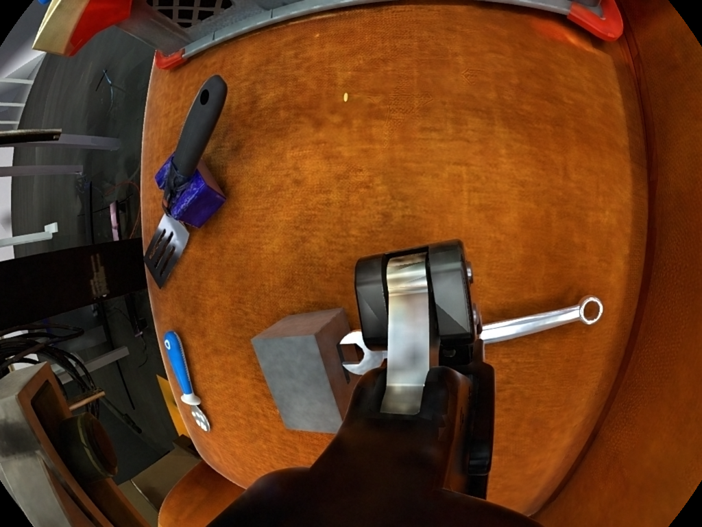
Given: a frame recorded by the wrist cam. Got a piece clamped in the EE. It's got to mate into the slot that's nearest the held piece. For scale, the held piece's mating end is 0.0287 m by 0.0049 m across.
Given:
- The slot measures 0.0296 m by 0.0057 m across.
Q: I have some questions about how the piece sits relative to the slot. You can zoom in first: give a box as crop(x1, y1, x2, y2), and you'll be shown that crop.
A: crop(300, 320, 400, 420)
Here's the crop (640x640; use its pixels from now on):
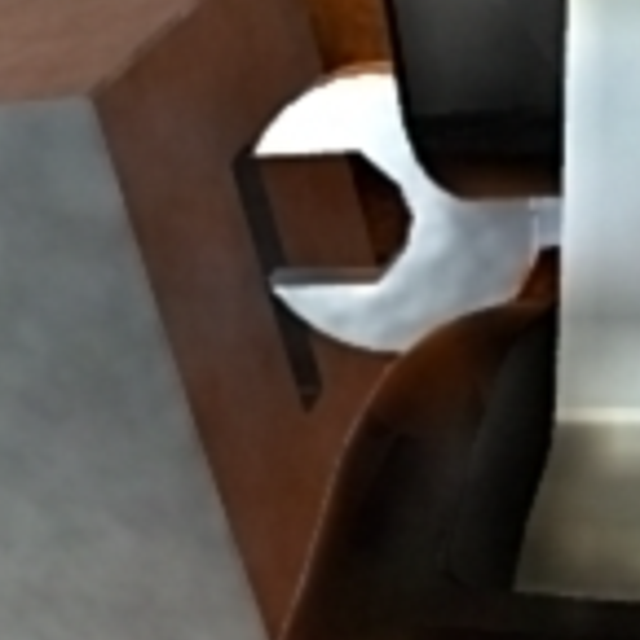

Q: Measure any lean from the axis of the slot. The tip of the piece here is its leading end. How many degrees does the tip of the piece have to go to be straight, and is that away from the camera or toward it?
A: 6.0°, away from the camera

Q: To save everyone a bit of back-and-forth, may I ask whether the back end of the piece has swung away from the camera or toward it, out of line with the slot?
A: Away

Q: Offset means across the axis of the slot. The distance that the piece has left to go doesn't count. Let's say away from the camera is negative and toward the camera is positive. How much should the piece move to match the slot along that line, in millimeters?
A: -4.5 mm

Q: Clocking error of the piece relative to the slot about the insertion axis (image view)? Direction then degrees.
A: CW 8.8 deg

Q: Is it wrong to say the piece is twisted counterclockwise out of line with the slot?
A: Yes
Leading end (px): (261, 221)
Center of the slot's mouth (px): (278, 281)
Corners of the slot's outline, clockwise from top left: (251, 137), (324, 388), (305, 418), (229, 162)
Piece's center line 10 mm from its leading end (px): (359, 212)
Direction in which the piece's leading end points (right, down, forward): [-0.95, 0.18, 0.26]
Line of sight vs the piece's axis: 70.3°

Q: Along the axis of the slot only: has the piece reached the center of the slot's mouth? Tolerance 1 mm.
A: Yes
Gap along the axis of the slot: 0.7 mm
